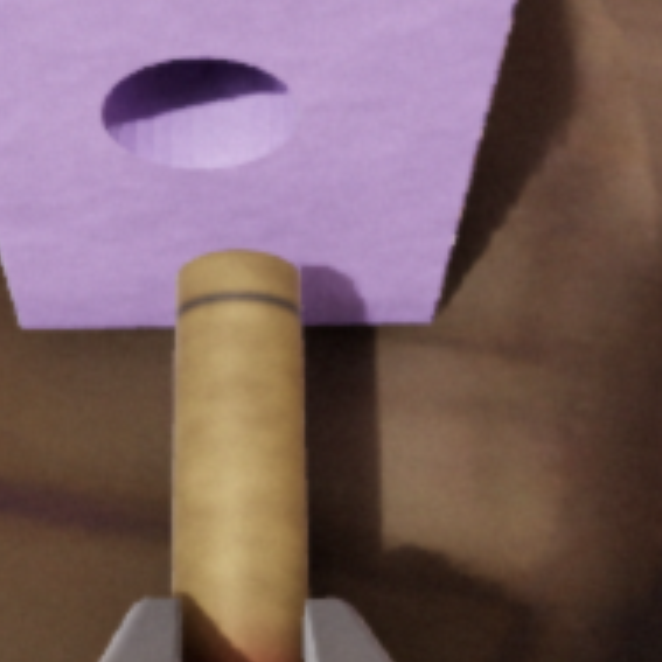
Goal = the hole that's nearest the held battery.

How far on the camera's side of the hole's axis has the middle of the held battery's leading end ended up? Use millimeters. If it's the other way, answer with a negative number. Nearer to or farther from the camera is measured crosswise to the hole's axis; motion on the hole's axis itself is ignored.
-9.8

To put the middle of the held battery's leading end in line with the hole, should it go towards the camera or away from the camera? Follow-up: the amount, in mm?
9.8 mm towards

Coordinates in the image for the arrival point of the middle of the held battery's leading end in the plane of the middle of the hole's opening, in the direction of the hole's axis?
[236, 180]

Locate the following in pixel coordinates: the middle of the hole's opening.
[201, 116]

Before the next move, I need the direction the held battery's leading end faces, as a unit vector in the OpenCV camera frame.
[-0.01, -0.91, 0.40]

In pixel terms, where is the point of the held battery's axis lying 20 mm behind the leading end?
[239, 495]

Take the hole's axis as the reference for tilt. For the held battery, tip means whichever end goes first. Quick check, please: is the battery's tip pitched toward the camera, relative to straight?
Yes

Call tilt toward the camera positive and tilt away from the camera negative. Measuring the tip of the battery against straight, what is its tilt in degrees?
+4°

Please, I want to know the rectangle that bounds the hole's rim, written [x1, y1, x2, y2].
[101, 57, 300, 168]

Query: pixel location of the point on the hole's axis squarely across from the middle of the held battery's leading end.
[201, 199]

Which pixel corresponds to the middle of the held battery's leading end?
[238, 259]

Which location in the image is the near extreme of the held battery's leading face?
[238, 233]

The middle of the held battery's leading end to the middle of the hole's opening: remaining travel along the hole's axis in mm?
7.6 mm

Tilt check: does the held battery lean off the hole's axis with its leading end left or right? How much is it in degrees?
1 deg right

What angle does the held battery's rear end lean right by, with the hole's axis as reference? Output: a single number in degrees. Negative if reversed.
-1
